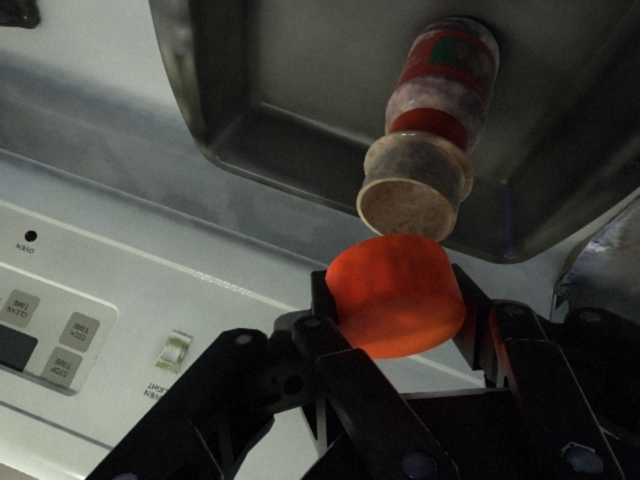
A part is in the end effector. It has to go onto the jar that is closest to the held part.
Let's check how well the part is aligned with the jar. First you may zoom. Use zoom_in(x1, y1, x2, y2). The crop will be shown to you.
zoom_in(260, 130, 500, 370)
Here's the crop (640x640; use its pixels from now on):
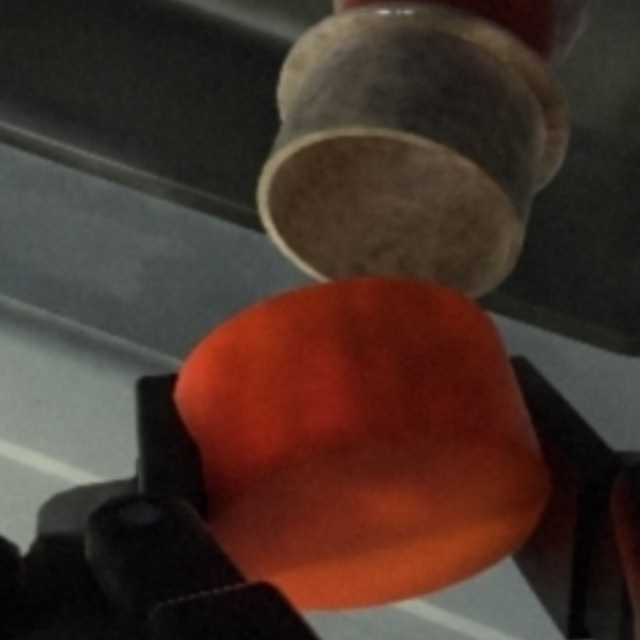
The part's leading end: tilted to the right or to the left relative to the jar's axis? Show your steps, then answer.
Leading end at [337, 382]
20 mm back along its center line: [368, 516]
If it were straight, that would be at [297, 513]
The difference has a component of 69.0 px to the right
At about 8.32 px/mm, that's 69.0 / 8.32 = 8.3 mm
Its tail end leans asin(8.3 / 20) = 25° that way, so its leading end points to the left
=> left
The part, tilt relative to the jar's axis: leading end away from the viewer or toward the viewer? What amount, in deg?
away, 5 deg
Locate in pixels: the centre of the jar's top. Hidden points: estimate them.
[384, 225]
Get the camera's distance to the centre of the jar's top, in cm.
17.9 cm
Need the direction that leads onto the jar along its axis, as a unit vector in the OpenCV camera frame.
[0.33, -0.76, 0.56]
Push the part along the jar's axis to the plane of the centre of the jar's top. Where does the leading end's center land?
[385, 226]
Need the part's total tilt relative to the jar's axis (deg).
25 deg
